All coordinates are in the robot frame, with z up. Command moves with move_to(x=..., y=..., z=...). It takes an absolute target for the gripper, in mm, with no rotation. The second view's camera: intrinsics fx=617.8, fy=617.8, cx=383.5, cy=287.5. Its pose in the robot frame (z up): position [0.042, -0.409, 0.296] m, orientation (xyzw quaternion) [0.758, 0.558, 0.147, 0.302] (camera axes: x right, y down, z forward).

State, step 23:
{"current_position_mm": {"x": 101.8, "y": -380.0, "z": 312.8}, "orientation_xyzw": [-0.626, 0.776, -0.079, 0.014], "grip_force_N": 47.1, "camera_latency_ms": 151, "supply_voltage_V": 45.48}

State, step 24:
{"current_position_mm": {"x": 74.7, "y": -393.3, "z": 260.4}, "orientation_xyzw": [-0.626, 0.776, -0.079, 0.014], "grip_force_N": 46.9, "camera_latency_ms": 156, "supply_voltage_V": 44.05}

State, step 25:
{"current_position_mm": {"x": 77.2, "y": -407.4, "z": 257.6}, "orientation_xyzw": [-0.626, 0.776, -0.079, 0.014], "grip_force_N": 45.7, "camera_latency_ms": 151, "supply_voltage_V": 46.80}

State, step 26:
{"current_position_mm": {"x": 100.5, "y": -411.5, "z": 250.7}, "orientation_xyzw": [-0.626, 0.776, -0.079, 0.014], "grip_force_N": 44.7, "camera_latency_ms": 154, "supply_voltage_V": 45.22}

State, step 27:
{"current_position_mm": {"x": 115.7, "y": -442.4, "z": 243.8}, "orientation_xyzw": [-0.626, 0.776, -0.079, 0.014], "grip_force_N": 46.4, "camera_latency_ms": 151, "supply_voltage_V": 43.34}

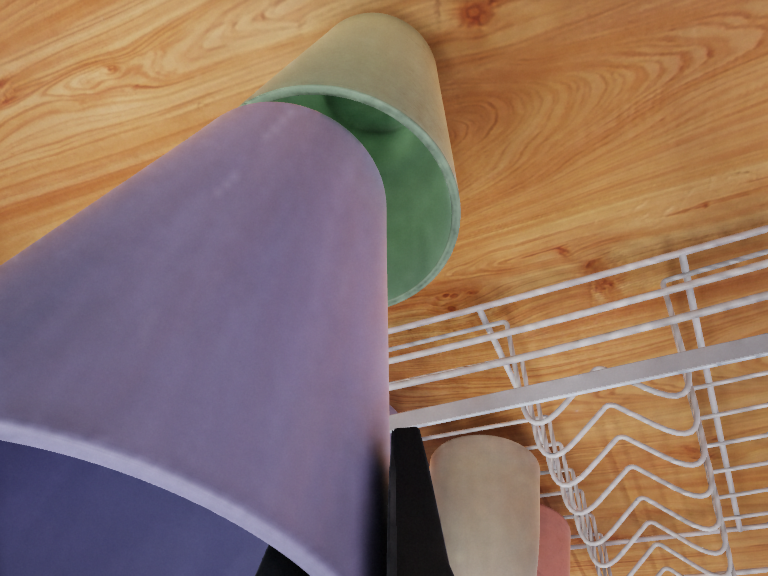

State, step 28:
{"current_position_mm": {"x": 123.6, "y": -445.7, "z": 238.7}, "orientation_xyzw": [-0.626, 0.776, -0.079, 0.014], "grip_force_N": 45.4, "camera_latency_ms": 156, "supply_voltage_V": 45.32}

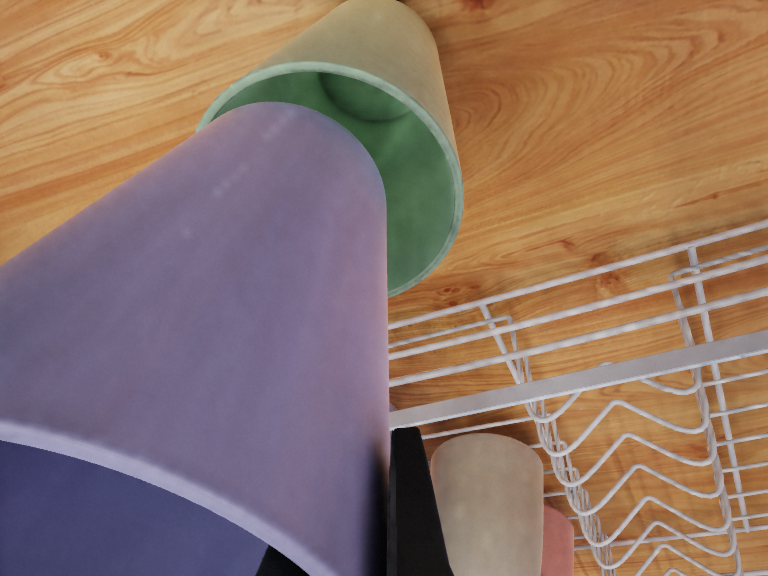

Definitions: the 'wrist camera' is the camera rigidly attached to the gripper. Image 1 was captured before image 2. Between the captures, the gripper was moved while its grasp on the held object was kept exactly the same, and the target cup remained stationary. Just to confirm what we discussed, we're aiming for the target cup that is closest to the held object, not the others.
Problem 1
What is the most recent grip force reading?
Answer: 45.4 N

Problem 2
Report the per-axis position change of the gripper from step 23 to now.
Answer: {"x": 21.8, "y": -65.7, "z": -74.1}

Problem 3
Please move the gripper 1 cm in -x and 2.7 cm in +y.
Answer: move_to(x=113.6, y=-418.7, z=238.7)

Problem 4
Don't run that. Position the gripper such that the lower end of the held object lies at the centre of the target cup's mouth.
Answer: move_to(x=131.5, y=-438.4, z=230.7)
